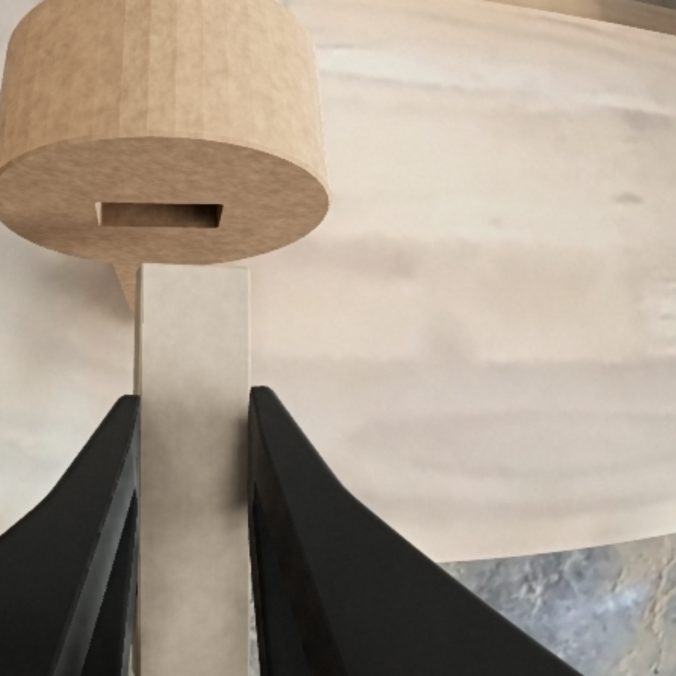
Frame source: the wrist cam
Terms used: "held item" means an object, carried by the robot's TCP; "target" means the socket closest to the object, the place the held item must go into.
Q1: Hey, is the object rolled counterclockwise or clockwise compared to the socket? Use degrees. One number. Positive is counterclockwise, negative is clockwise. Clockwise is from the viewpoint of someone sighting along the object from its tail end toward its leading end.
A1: -7.9
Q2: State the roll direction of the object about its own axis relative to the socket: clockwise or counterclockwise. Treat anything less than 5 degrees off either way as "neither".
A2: clockwise
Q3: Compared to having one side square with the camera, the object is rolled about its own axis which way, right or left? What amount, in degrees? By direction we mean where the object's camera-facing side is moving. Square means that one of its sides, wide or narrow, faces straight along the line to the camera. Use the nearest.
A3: right, 10.6 degrees
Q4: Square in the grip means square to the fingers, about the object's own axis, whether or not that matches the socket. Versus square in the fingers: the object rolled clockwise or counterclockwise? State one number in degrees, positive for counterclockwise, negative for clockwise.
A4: -11.0
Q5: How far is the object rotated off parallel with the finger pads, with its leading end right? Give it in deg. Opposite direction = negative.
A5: -0.1
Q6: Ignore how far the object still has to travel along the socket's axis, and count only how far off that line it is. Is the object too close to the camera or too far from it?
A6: Too far
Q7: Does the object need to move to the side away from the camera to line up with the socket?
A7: No
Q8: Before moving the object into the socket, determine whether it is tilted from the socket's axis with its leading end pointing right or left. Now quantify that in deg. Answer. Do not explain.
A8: right, 0.7 degrees
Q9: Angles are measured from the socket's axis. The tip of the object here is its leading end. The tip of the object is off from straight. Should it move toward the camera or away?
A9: away
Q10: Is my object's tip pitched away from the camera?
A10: No.
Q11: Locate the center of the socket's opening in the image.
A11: (159, 215)
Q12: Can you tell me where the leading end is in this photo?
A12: (192, 268)
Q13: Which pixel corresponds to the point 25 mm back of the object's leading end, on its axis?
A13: (190, 418)
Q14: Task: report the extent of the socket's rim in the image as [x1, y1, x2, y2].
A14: [94, 201, 223, 228]
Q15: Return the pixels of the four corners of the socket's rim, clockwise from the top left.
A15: (94, 201), (223, 204), (218, 228), (99, 225)
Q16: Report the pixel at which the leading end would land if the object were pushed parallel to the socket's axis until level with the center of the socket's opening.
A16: (191, 219)
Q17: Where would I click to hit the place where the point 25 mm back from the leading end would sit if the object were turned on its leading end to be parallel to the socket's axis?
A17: (193, 418)
